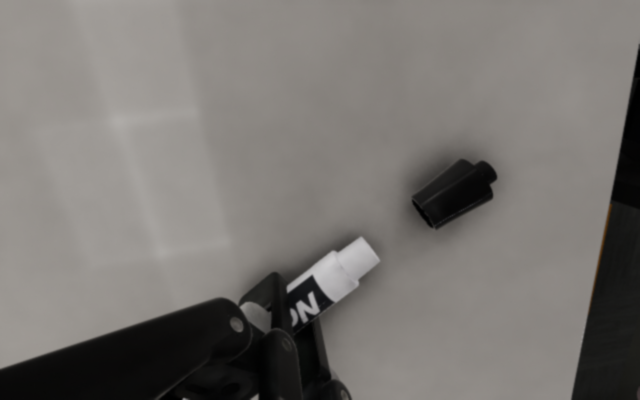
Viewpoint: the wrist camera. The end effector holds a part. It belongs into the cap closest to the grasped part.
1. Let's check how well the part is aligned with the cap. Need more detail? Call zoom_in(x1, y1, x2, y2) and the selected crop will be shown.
zoom_in(270, 150, 480, 360)
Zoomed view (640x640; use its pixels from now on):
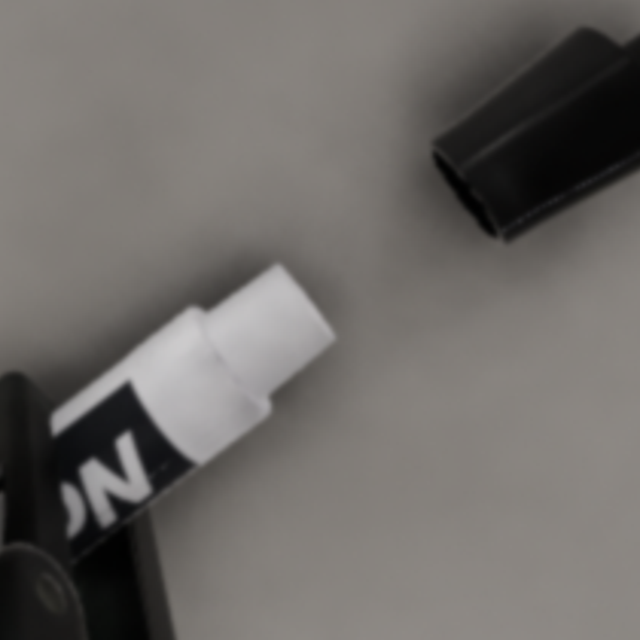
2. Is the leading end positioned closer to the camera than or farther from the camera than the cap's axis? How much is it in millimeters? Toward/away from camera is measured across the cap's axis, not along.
Hard to tell from this view: probably between 1.0 mm farther and 13.0 mm farther. I'd look again from closer, or from another side.
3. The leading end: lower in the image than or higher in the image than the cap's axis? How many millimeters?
0.2 mm lower
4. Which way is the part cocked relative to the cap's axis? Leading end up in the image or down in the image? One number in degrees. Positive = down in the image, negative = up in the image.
-4
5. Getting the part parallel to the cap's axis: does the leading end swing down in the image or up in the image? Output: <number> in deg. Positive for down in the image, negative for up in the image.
+4
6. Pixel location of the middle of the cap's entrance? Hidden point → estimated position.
x=464, y=194
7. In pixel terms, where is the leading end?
x=306, y=301
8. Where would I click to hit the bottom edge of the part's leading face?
x=336, y=340
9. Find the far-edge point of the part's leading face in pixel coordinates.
x=309, y=299
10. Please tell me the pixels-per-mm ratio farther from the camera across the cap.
1.1
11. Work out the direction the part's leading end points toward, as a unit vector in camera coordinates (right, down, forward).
[0.78, -0.62, -0.11]
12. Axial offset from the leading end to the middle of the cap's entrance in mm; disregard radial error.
23.7 mm
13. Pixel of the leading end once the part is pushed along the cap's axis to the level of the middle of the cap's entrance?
x=462, y=197
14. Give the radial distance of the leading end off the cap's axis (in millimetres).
2.9
